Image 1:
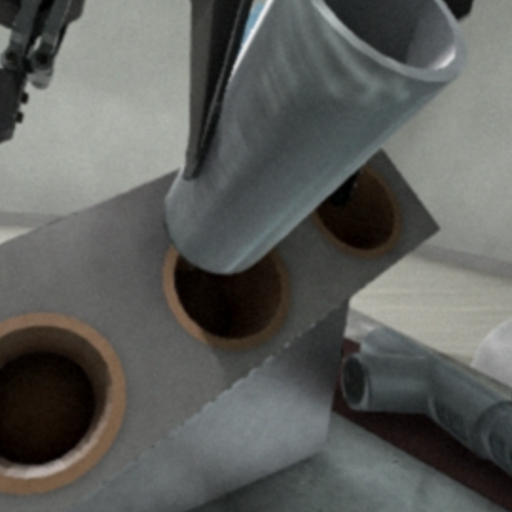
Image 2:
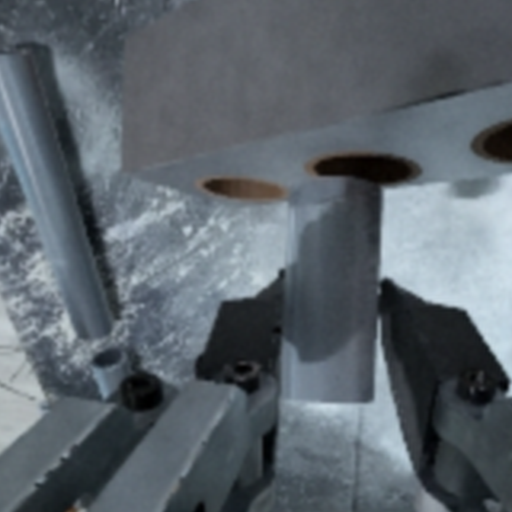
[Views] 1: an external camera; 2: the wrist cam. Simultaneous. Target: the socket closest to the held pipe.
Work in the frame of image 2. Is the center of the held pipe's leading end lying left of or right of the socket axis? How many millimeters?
7 mm left

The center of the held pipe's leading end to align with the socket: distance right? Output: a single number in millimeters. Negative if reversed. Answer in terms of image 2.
7

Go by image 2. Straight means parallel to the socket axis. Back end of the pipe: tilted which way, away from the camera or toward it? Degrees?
Toward the camera, 4.9°

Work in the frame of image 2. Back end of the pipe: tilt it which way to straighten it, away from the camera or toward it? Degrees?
Away from the camera, 4.9°

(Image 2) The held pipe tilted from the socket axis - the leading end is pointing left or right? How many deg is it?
1.5° left

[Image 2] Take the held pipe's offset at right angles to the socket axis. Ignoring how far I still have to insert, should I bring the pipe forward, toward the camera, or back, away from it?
I should bring it back.

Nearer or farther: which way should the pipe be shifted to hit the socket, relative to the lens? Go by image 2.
Farther
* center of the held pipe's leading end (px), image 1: (216, 223)
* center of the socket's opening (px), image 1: (229, 281)
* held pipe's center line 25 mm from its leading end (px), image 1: (270, 151)
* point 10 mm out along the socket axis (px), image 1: (247, 267)
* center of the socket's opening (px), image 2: (362, 171)
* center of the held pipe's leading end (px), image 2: (335, 193)
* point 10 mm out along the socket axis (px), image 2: (359, 207)
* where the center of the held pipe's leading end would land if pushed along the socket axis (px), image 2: (338, 158)
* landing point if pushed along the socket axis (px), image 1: (202, 238)

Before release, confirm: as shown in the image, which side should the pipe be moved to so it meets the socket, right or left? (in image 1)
Right

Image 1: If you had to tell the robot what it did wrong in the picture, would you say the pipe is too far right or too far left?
I'd say it's too far left.
